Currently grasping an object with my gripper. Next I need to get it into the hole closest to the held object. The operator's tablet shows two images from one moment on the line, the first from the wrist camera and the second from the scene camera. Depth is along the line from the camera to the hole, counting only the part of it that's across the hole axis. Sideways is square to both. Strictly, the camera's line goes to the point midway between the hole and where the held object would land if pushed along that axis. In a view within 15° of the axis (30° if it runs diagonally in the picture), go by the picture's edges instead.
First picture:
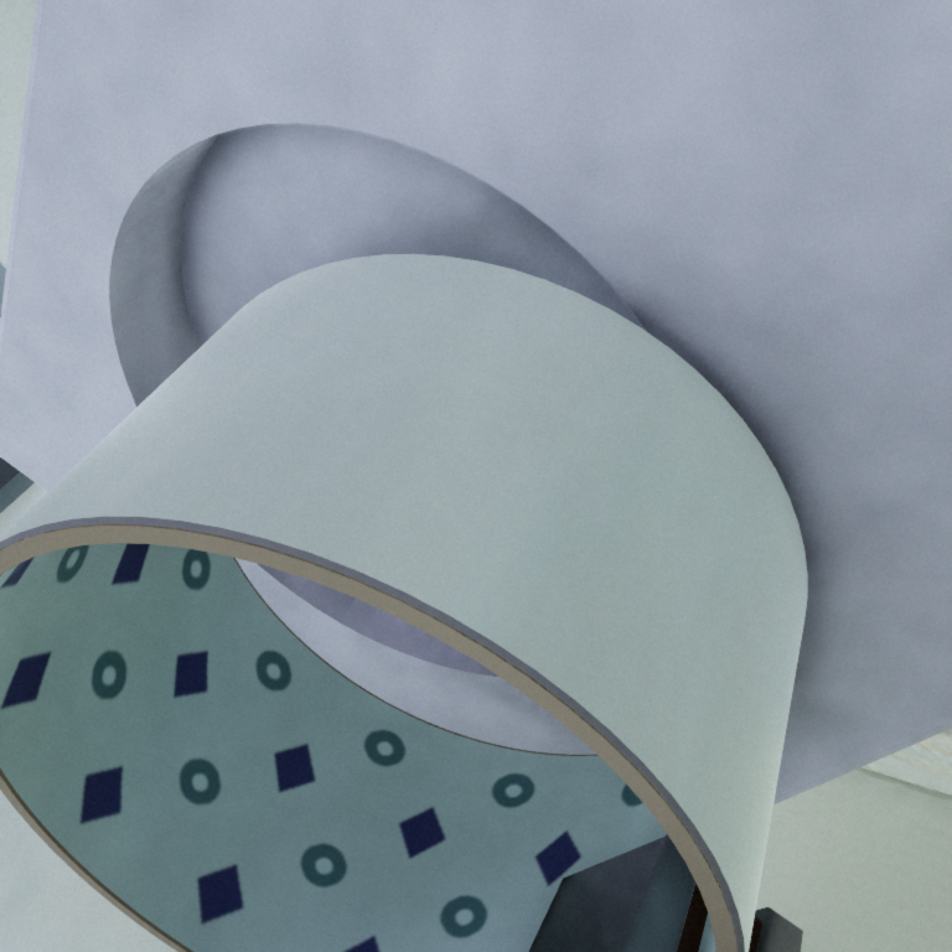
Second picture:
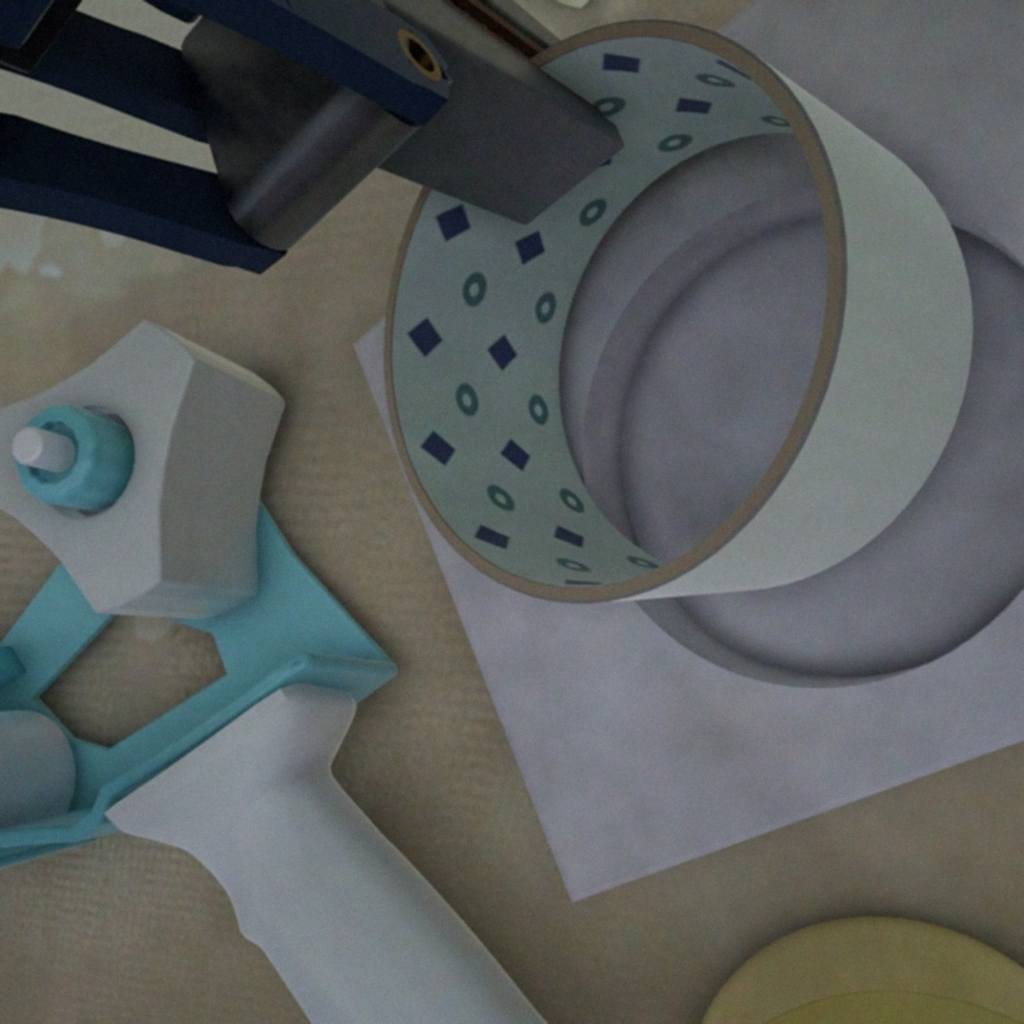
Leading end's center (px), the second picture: (729,358)
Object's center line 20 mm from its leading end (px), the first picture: (408,666)
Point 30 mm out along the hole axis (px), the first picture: (251,611)
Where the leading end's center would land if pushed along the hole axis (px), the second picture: (743,363)
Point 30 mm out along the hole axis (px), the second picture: (725,422)
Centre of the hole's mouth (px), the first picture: (383,448)
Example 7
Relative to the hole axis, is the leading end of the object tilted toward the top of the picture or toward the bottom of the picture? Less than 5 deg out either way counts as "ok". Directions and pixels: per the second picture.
ok
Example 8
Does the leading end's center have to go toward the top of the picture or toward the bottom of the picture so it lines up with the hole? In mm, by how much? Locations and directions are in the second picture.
Down, 10 mm
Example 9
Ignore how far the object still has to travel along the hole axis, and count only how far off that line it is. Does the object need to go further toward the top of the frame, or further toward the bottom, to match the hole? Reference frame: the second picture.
Further toward the bottom
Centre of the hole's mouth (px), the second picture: (796,437)
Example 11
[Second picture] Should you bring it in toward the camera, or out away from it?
In toward the camera
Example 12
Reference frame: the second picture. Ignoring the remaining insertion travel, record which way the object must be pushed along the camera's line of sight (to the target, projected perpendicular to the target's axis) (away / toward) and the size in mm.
Toward, 14 mm
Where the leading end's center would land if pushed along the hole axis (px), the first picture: (493,517)
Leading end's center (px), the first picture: (471,550)
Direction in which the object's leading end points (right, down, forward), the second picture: [0.67, 0.02, 0.74]
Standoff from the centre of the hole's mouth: 6 mm
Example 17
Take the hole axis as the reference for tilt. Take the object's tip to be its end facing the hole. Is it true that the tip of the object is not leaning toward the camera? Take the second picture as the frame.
No
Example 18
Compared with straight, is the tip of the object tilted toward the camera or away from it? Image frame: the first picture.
The tip is tilted 6° away from the camera.
